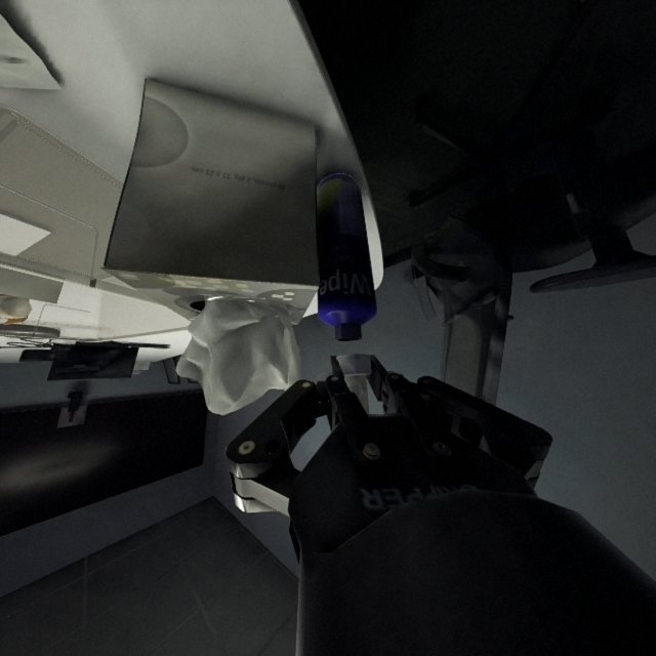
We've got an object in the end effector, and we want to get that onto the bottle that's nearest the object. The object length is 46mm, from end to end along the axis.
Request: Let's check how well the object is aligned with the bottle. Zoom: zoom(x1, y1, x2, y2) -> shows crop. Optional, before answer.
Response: zoom(300, 320, 410, 430)
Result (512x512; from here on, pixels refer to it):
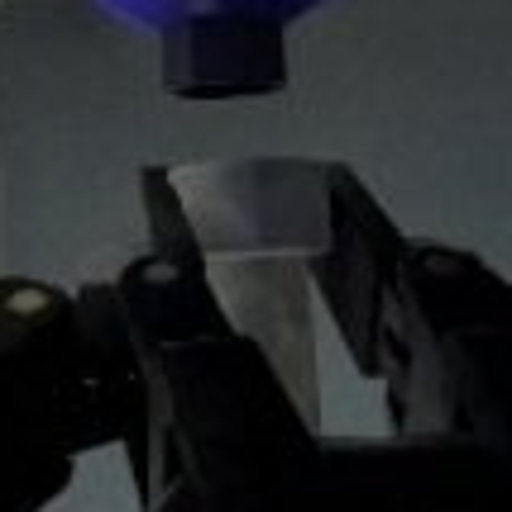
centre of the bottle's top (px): (226, 90)
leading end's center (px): (246, 170)
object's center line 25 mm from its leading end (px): (257, 312)
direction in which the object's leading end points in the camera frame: [-0.04, -0.96, 0.29]
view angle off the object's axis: 82 deg
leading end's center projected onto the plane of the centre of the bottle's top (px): (241, 93)
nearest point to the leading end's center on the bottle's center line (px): (231, 169)

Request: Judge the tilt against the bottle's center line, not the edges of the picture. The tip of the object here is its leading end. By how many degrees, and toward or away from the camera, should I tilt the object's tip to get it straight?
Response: 5 degrees, toward the camera.

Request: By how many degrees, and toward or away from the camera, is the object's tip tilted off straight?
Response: 5 degrees, away from the camera.

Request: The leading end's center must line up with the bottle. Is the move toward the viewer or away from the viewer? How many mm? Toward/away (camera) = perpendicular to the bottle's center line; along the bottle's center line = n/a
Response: Unclear from this view: somewhere between 26.0 mm toward and 1.0 mm toward. A closer look or another angle would help.

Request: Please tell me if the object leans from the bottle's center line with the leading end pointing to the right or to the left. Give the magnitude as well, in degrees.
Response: left, 1 deg
